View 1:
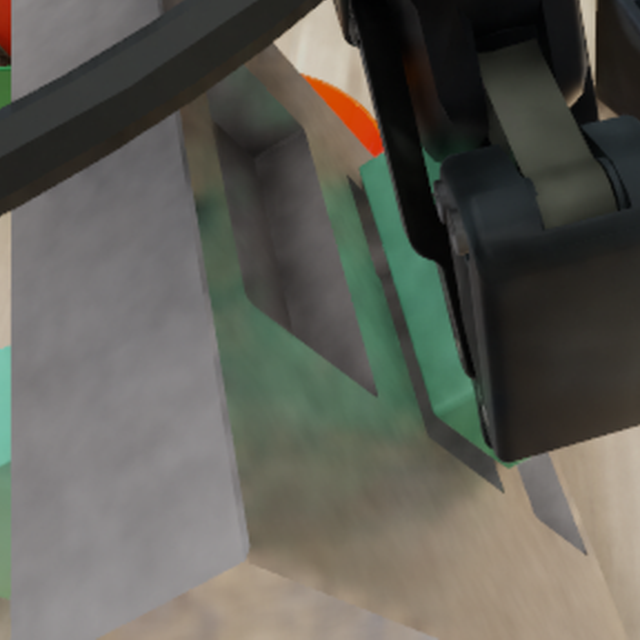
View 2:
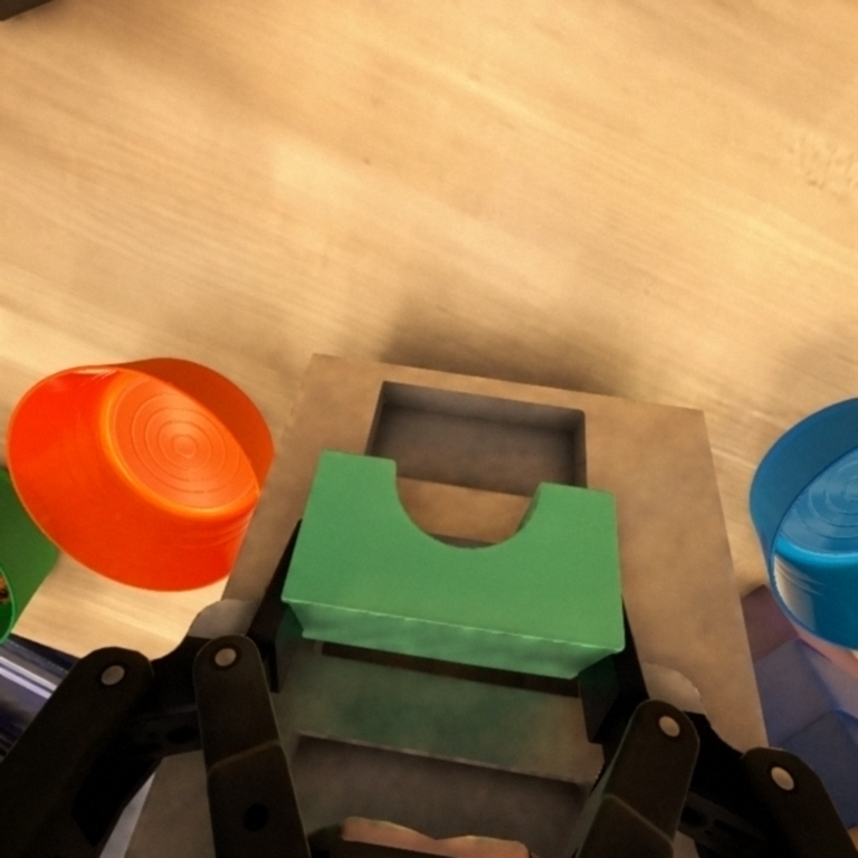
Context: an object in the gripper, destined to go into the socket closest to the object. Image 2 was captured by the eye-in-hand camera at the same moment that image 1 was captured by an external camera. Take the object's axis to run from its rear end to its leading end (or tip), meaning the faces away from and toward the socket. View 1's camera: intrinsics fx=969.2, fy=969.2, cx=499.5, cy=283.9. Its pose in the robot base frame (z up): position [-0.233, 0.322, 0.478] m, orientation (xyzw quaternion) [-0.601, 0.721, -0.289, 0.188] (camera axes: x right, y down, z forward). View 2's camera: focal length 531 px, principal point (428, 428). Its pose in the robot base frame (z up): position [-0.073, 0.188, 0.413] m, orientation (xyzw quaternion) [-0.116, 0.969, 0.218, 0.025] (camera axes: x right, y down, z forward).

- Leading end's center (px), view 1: (429, 315)
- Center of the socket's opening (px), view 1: (423, 329)
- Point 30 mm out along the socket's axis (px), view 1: (533, 268)
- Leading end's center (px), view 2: (445, 589)
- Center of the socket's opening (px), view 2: (459, 602)
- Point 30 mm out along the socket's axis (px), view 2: (472, 565)
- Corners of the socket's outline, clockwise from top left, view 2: (346, 519), (589, 558), (593, 701), (312, 654)
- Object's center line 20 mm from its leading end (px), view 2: (451, 566)
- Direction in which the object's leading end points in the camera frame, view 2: [-0.06, 0.55, 0.83]
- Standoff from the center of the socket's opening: 1.8 mm
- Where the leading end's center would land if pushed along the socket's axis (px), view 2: (444, 591)
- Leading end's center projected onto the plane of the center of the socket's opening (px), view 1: (423, 318)
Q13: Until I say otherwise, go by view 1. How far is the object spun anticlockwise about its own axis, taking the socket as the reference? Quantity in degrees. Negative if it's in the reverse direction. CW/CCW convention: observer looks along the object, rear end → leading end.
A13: 1
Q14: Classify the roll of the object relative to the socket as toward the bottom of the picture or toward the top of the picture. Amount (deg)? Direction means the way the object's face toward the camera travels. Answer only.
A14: Down, 1 degree
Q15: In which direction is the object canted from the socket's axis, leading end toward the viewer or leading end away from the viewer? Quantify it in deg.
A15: Away, 1 degree
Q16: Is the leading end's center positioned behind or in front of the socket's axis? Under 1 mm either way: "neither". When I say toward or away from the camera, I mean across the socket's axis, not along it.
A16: Behind
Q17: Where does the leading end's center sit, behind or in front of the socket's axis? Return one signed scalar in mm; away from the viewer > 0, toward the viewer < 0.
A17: 4.9
